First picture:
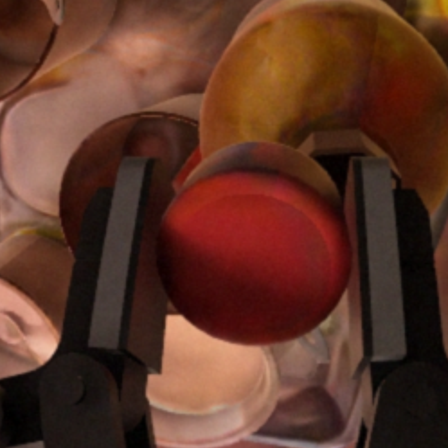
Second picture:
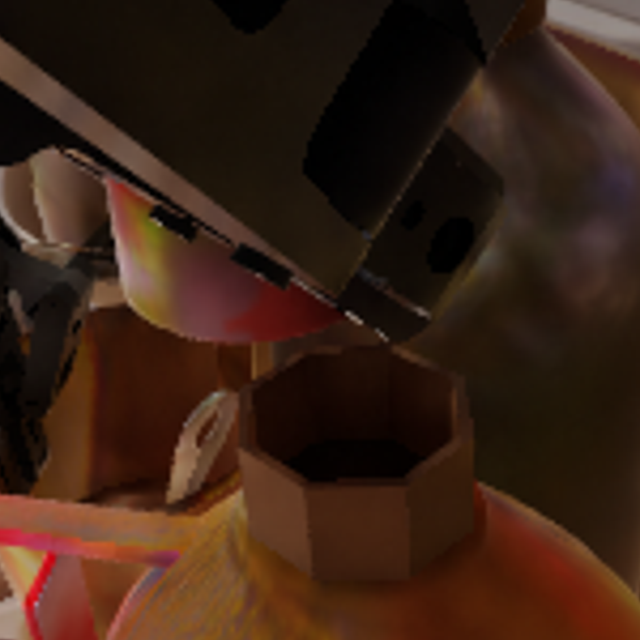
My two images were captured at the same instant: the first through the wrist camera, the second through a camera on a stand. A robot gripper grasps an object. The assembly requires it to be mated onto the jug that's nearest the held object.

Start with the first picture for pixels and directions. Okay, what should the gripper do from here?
Move the object 18.4 mm right and 1.2 mm away from the camera. Then slide it straight on.
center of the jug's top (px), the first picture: (342, 205)
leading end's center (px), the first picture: (259, 222)
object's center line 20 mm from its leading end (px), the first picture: (253, 264)
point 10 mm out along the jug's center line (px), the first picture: (345, 222)
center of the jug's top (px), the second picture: (350, 411)
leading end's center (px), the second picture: (255, 271)
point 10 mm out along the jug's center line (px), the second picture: (346, 348)
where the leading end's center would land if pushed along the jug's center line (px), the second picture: (264, 348)
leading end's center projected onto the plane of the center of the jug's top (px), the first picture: (264, 199)
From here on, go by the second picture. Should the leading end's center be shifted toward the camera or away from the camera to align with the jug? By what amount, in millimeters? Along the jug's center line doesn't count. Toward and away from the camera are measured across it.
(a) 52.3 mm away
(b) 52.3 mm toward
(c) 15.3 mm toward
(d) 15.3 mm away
c
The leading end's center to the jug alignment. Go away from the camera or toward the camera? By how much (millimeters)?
toward, 15.3 mm
